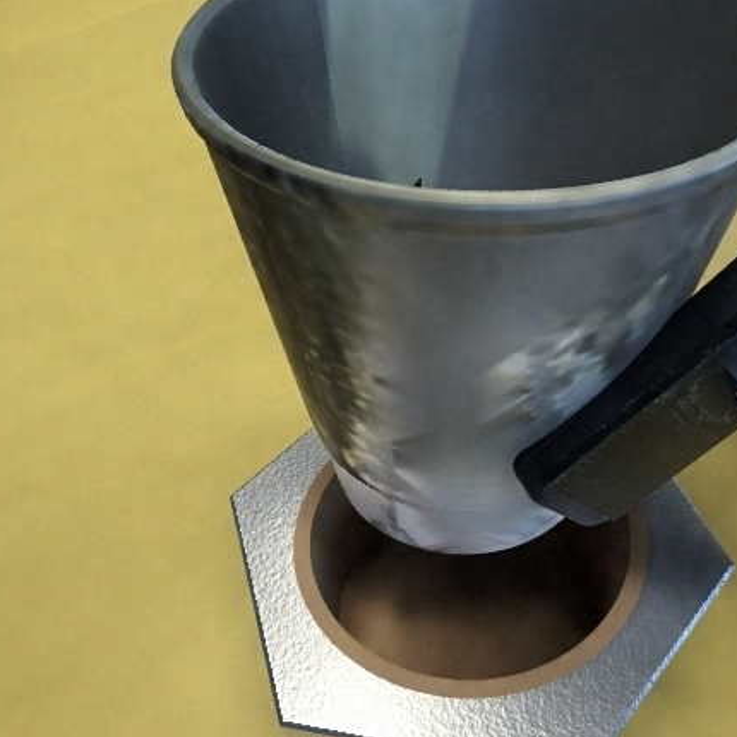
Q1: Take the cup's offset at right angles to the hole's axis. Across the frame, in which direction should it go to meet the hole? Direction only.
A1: right
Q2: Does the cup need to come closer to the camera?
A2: Yes.
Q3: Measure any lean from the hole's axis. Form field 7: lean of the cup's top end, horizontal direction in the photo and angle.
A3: Right, 2°
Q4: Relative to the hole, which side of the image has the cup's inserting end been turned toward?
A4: Left
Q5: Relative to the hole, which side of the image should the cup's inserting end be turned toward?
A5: Right
